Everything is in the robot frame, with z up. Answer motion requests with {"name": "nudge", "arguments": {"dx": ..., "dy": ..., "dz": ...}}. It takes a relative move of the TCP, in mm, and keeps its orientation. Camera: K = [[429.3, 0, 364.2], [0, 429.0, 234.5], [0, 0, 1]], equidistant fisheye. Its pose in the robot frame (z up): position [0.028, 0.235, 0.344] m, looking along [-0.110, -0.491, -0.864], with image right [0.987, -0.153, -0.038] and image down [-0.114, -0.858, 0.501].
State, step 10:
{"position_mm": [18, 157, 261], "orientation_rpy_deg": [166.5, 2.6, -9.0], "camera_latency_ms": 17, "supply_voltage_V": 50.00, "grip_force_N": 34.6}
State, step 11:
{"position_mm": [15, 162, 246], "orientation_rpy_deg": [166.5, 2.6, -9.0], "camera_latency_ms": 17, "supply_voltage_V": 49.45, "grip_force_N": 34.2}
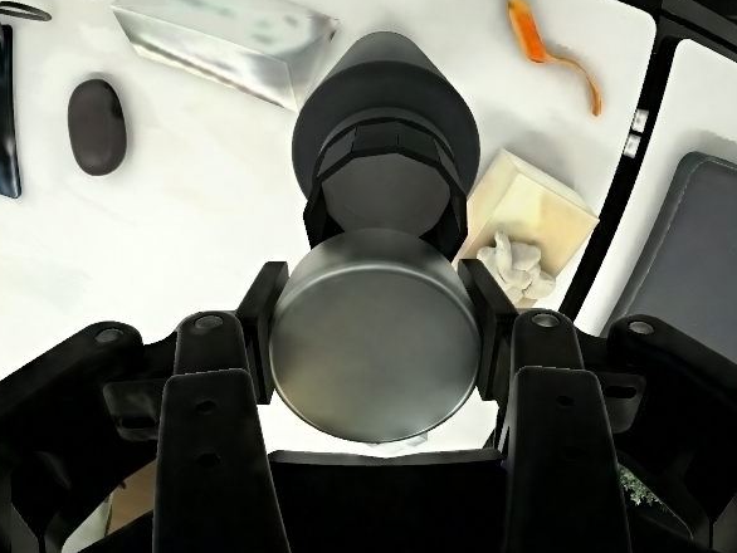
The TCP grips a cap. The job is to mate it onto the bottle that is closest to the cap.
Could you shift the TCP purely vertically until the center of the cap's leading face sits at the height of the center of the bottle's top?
{"name": "nudge", "arguments": {"dx": 0, "dy": 0, "dz": -11}}
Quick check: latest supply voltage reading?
49.45 V
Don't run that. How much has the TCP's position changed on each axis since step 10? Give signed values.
[-3, 5, -15]
